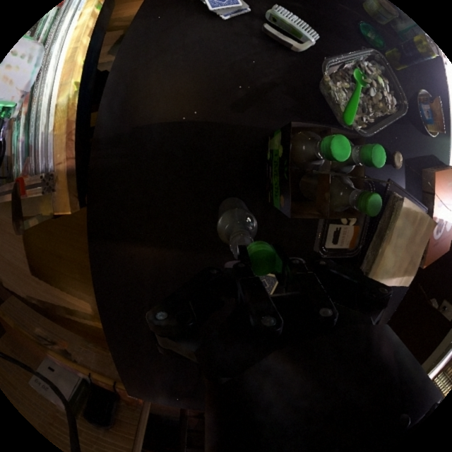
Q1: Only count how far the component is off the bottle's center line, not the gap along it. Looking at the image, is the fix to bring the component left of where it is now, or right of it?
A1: The fix is to bring it left.
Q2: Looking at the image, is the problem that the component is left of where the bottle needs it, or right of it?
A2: It's right of it.
